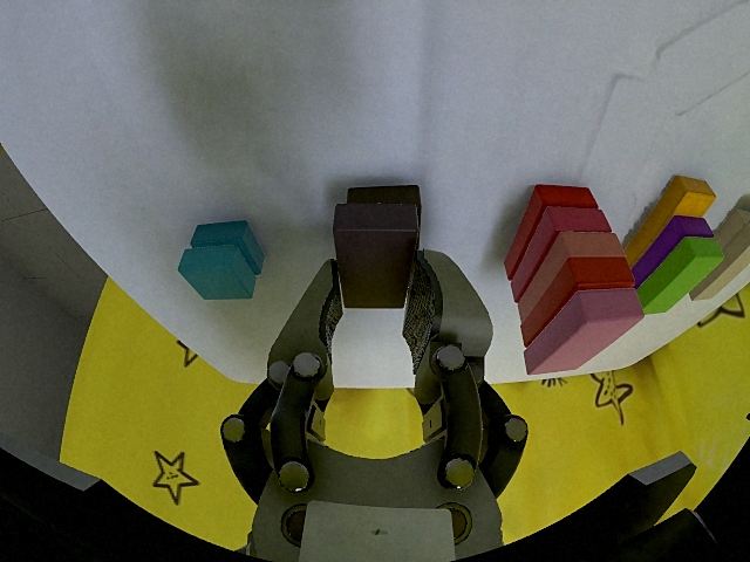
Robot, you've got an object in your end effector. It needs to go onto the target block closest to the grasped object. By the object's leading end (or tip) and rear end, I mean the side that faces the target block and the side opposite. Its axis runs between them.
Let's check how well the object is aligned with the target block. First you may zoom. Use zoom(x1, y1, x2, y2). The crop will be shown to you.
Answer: zoom(260, 110, 490, 340)
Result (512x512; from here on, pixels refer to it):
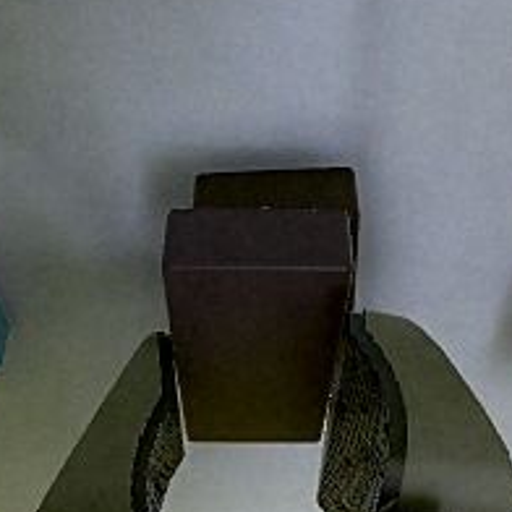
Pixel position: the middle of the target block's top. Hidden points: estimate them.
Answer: [281, 321]
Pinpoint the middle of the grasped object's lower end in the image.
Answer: [255, 315]
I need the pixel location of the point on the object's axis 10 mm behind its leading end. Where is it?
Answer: [255, 359]
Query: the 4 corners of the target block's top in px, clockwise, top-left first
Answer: [187, 219], [363, 212], [349, 395], [222, 400]
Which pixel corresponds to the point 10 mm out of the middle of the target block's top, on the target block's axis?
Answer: [282, 362]
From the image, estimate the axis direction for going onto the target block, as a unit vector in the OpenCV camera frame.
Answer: [0.00, -0.85, 0.53]
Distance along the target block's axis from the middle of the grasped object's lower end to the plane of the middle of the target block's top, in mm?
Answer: 4.1 mm
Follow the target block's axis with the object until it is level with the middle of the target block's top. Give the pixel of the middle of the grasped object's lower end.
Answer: [255, 298]
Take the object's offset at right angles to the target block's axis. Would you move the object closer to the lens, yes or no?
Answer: No
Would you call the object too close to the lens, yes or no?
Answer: Yes
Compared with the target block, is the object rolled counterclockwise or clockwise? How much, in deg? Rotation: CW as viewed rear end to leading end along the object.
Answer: Clockwise, 4.2°
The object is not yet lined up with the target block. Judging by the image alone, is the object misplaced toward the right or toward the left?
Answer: Toward the left
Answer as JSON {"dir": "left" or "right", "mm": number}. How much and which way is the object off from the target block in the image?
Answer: {"dir": "left", "mm": 5.1}
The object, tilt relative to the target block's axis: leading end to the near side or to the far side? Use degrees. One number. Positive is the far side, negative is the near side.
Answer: -1.3
